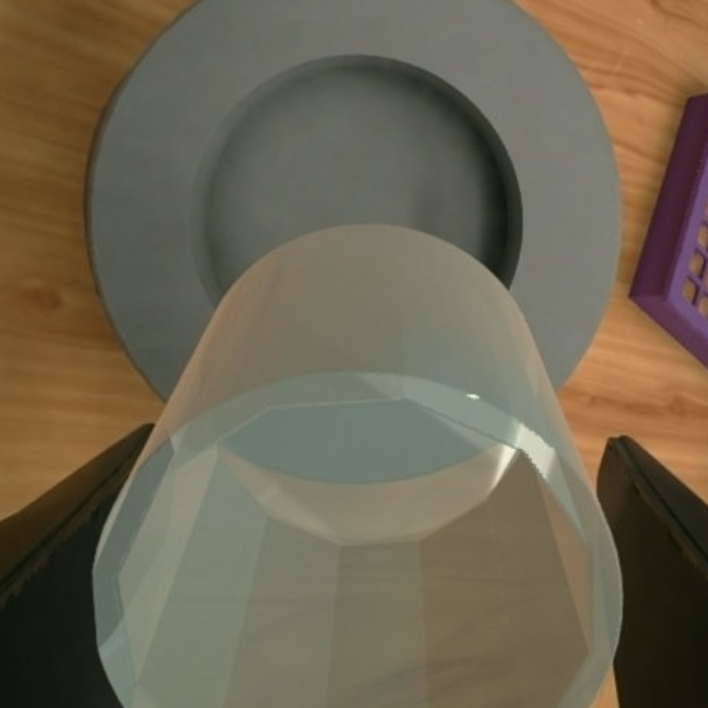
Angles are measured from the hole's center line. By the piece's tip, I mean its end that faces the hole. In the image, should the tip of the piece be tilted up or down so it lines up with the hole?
down
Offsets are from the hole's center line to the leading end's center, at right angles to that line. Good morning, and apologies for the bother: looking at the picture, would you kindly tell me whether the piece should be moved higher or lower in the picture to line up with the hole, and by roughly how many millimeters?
Higher, by 28.1 mm
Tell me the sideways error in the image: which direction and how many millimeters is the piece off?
Right, 2.1 mm
